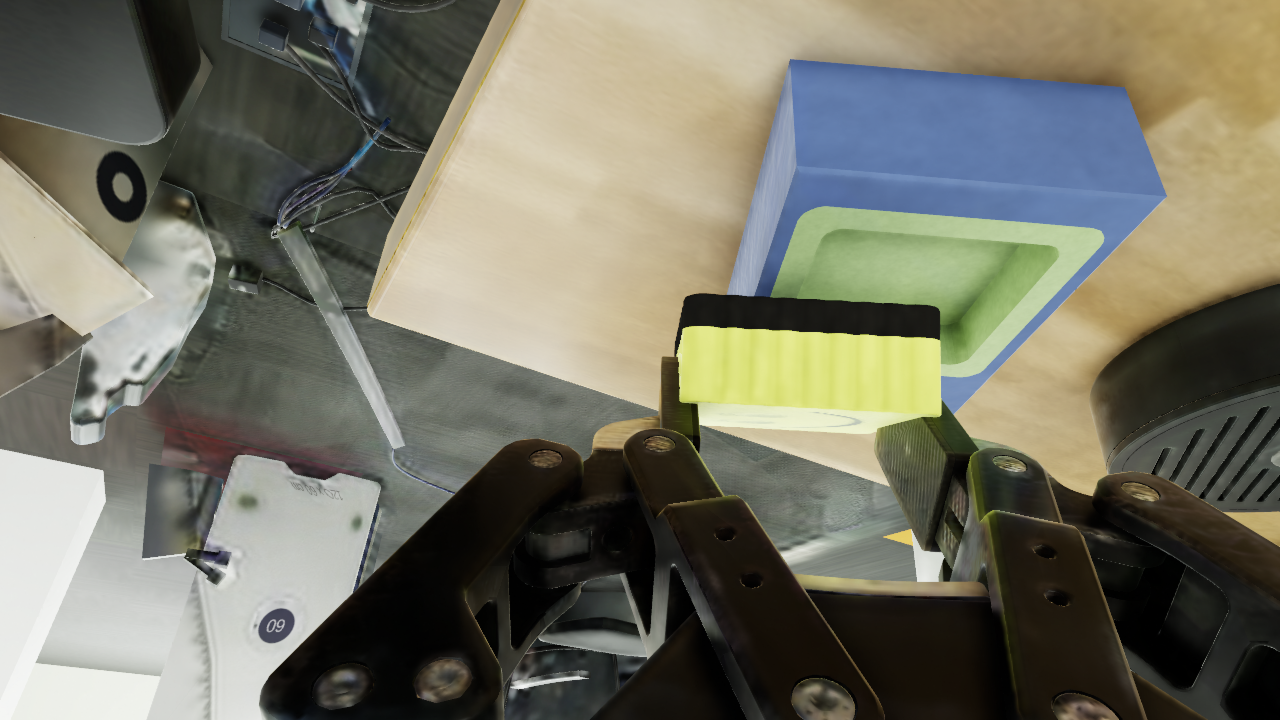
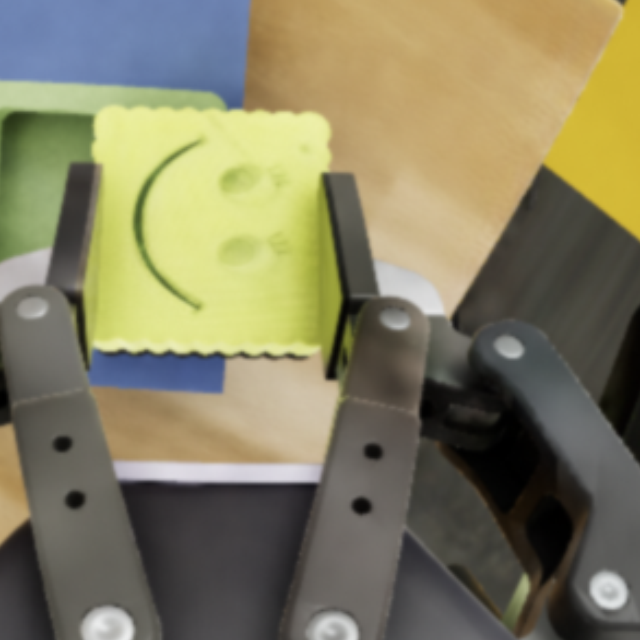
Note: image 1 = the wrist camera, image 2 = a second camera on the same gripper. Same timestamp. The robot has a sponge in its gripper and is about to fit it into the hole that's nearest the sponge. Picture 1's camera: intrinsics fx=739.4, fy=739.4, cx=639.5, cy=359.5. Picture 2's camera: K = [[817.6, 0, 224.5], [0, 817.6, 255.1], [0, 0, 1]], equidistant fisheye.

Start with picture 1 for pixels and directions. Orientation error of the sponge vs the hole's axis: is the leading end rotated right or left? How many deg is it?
right, 5°
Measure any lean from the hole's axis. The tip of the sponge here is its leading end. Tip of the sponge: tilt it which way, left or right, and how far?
5° to the left
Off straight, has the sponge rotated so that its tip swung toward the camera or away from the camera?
Toward the camera
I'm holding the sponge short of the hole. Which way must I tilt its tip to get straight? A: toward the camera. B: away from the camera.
B
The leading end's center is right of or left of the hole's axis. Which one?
left
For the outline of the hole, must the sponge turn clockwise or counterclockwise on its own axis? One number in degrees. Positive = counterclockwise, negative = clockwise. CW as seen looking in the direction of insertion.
-2
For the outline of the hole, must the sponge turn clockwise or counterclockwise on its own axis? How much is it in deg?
clockwise, 2°
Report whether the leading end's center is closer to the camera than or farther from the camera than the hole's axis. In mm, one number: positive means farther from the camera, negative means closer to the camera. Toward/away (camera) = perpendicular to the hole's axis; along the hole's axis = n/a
-14.0
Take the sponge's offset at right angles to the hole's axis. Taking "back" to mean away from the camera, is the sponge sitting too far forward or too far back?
too far forward
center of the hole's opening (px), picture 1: [903, 305]
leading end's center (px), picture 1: [790, 326]
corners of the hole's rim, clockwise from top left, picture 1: [826, 227], [1068, 246], [963, 365], [774, 351]
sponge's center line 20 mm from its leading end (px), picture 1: [788, 414]
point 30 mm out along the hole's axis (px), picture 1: [919, 418]
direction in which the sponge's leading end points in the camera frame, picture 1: [0.06, -0.98, 0.17]
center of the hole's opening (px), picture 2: [87, 217]
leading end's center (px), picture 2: [207, 248]
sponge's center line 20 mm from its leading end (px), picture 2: [210, 222]
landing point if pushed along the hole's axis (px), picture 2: [205, 244]
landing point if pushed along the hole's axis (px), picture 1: [788, 284]
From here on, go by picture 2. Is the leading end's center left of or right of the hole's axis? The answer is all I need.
right
